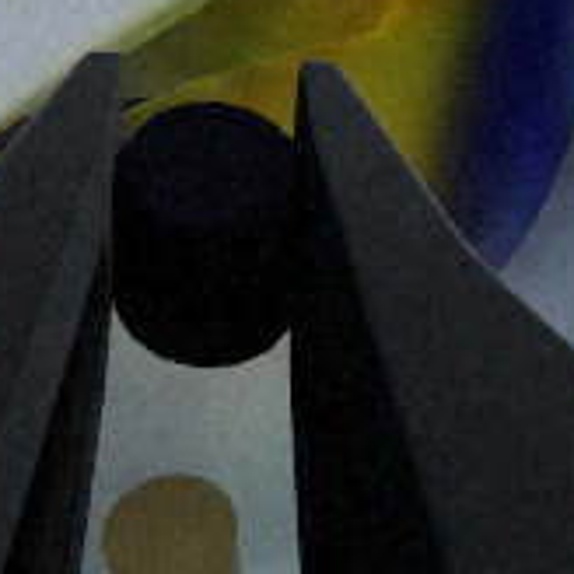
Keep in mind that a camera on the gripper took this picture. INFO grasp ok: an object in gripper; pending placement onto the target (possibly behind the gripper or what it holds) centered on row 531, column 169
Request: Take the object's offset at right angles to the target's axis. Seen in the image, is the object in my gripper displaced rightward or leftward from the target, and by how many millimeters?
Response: Rightward, 6 mm
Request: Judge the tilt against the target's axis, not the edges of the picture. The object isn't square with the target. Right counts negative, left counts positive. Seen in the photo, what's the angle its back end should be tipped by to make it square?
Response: 8°
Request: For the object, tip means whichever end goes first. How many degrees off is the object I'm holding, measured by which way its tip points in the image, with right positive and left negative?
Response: -8°
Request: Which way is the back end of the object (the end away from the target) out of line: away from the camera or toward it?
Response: Toward it
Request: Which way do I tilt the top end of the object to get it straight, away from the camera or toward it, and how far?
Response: Away from the camera, 9 degrees
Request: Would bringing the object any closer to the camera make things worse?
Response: No
